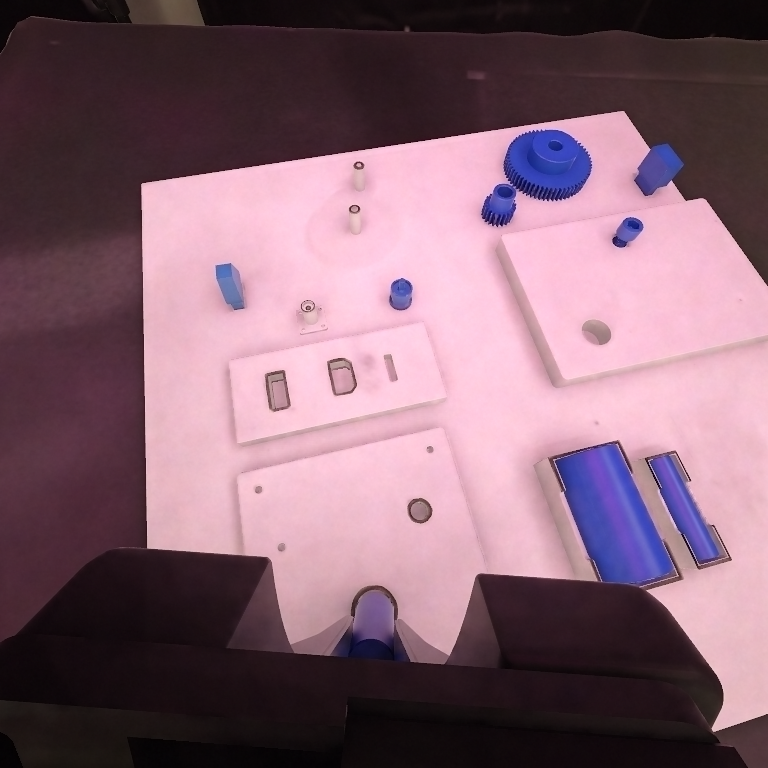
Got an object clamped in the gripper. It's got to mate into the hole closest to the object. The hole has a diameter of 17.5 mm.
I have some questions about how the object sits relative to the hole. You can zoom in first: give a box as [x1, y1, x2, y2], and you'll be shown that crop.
[310, 560, 430, 680]
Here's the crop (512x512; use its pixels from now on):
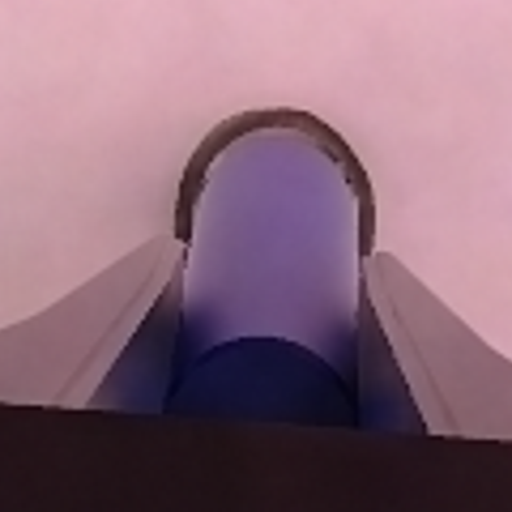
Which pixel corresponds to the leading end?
[276, 221]
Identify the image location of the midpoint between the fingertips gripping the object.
[262, 290]
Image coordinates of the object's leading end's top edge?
[277, 134]
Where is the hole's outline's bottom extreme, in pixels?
[275, 317]
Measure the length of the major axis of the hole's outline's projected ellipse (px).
190 px
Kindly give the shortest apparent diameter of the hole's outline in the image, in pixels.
164 px
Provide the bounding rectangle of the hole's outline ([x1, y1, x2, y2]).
[193, 127, 357, 316]
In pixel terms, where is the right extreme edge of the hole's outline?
[359, 220]
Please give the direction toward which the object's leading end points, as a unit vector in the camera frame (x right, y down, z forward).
[0.00, 0.21, 0.98]
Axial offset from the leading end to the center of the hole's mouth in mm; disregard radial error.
Can't tell exactly from nearly end-on: about 0 to 19 mm. A look from the side would help.
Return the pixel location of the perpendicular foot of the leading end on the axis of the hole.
[275, 240]
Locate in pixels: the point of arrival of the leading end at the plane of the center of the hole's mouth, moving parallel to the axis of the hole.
[277, 202]
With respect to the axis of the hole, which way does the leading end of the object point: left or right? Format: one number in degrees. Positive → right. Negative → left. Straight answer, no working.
1
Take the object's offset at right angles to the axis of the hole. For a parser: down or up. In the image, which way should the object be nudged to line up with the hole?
down
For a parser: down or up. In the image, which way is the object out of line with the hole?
up
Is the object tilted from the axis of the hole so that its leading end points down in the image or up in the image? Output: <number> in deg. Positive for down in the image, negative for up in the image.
-10
